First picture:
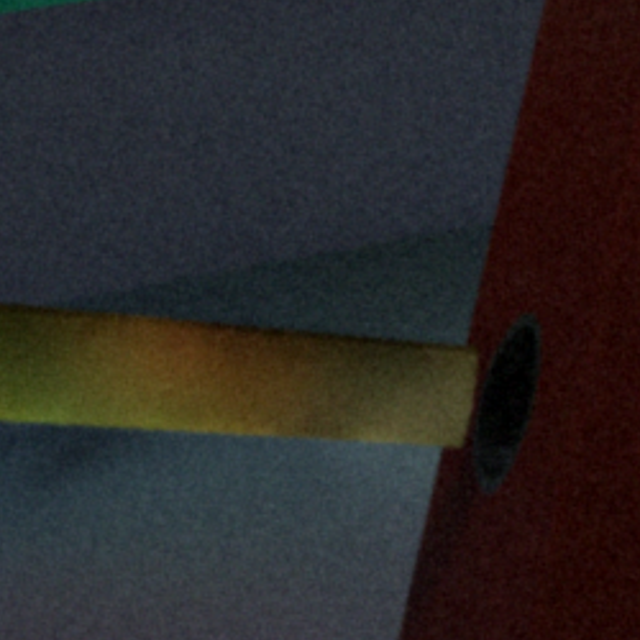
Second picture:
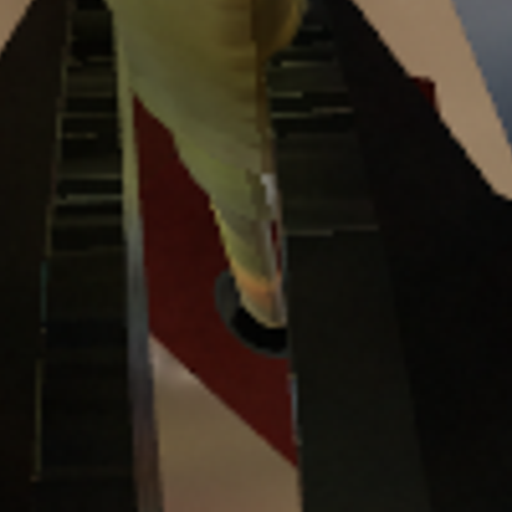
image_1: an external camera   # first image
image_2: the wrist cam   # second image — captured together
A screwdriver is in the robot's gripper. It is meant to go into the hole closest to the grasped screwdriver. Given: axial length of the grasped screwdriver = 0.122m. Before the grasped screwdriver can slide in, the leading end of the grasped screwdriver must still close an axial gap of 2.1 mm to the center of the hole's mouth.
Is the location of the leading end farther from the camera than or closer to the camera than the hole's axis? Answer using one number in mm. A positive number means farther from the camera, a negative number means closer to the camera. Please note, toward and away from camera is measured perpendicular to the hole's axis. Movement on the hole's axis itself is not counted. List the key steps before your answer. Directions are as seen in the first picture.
Leading end at [472, 397], hole at [505, 401]
Gap along the axis ≈ 2.1 mm
Pushed straight in, it lands at [502, 402]
Its miss has a component of 3.2 px farther from the camera
Scale that way ≈ 6.46 px/mm
Offset = 3.2 / 6.46 = 0.5 mm
=> 0.5
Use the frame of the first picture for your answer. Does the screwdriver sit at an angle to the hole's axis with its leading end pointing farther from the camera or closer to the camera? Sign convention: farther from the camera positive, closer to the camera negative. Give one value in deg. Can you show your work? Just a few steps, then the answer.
If it were straight, the screwdriver would be seen about 66° from end-on
It's seen about 69° from end-on
Its rear end leans 69 - 66 = 3° farther from the camera, so its leading end points closer to the camera
=> -3
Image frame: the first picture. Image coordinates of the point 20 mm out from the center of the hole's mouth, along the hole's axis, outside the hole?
[195, 346]
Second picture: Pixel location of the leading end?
[263, 304]
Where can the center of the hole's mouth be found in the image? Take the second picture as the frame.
[261, 309]
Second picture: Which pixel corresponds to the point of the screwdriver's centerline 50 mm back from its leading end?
[236, 170]
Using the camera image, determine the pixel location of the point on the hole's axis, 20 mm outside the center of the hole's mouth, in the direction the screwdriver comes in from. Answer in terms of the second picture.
[256, 288]
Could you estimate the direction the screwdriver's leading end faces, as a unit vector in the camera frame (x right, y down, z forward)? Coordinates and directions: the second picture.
[0.08, 0.42, 0.90]
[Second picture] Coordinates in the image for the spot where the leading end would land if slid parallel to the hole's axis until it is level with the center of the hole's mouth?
[263, 306]
